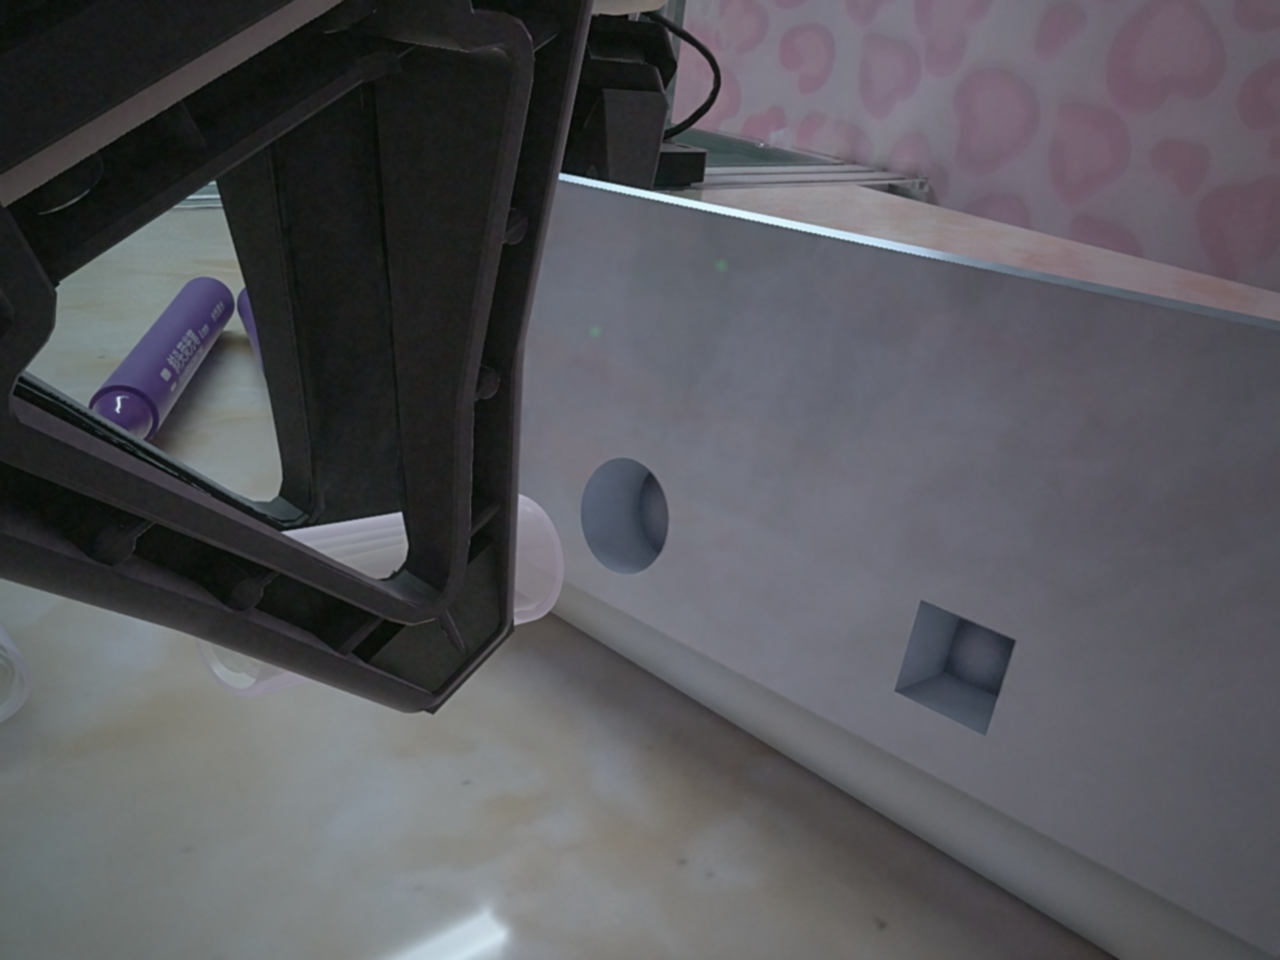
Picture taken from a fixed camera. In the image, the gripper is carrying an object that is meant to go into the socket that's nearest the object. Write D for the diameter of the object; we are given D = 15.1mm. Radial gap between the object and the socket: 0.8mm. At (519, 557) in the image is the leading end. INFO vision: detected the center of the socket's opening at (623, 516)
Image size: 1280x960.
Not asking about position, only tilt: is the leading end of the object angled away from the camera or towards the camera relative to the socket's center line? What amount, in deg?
2° towards
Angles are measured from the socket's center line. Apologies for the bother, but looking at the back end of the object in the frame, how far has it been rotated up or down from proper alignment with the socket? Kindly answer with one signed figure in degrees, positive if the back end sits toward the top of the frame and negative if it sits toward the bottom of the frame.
-4°
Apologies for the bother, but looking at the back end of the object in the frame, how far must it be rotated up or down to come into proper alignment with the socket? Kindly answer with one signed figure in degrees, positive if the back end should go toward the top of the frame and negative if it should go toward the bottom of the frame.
+4°
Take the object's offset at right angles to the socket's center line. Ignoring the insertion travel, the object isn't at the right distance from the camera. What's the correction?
Move it farther from the camera.
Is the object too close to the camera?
Yes.
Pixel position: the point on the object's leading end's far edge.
(478, 561)
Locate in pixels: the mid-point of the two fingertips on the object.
(396, 620)
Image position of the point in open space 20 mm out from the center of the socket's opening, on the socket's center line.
(521, 526)
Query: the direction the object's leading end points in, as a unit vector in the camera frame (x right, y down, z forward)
[0.66, -0.11, 0.74]
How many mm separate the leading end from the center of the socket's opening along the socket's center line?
29.8 mm
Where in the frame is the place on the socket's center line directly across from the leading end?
(463, 532)
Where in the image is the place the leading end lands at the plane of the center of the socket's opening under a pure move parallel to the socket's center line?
(676, 536)
